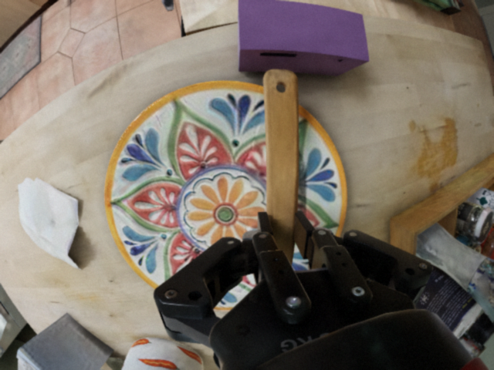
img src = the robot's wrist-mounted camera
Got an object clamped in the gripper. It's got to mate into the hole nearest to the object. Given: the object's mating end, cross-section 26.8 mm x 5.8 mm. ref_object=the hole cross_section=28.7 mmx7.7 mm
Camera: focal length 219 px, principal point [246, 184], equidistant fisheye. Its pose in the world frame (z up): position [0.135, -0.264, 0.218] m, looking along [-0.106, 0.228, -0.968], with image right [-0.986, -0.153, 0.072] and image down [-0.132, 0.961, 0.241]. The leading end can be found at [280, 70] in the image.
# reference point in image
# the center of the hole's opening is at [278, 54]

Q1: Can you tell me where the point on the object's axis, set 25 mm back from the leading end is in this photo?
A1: [280, 100]

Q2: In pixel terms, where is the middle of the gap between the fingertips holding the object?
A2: [279, 222]

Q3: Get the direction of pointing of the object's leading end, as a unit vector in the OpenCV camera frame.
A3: [0.00, -0.99, -0.10]

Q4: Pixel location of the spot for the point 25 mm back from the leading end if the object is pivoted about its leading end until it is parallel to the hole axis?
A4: [281, 101]

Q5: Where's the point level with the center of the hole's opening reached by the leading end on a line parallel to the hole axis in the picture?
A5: [279, 55]

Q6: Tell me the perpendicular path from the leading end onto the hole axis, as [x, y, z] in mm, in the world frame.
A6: [1.0, 0.2, 2.5]

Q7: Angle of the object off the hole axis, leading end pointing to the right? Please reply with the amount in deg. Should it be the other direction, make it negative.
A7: 1

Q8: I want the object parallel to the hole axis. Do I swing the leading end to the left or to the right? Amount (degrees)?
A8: 1° left

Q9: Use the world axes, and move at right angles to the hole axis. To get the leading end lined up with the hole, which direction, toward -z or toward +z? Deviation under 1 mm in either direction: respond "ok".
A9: +z

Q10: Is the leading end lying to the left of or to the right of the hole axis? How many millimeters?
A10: 0.4 mm right

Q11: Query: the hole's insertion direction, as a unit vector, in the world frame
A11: [0.19, -0.98, 0.00]

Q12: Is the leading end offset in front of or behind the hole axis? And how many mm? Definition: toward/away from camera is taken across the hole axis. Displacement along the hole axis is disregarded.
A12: Unclear from this view: probably between 6.0 mm in front and 5.0 mm behind. A closer look or another angle would help.

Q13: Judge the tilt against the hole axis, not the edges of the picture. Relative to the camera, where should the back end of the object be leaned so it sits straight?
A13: Away from the camera

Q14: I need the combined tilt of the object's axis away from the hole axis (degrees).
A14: 8
